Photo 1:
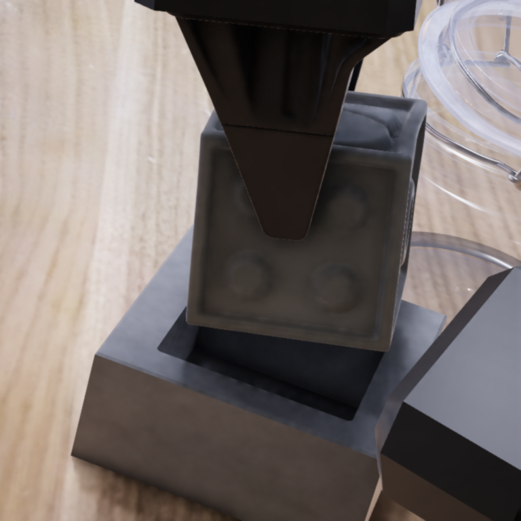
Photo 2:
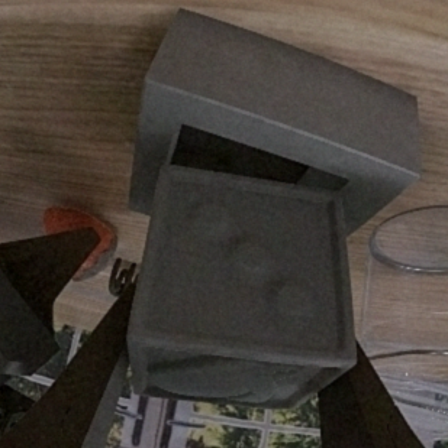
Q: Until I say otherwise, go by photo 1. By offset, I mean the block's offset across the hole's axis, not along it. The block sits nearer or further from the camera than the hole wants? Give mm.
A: Further, 1.5 mm.
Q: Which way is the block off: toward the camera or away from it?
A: Away from the camera, 1.5 mm.
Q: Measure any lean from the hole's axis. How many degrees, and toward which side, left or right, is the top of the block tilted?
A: 10 degrees, left
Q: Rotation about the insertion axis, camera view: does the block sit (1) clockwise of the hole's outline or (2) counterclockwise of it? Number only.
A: 2
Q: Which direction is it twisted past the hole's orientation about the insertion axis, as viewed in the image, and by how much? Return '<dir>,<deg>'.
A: counterclockwise,6
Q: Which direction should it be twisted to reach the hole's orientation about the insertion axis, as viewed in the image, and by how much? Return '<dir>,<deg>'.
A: clockwise,6
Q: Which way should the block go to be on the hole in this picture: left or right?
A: left
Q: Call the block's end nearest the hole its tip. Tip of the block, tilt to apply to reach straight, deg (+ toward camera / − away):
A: -7°
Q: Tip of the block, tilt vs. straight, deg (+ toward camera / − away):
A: 7°
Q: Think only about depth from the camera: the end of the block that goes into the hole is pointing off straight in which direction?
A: Toward the camera
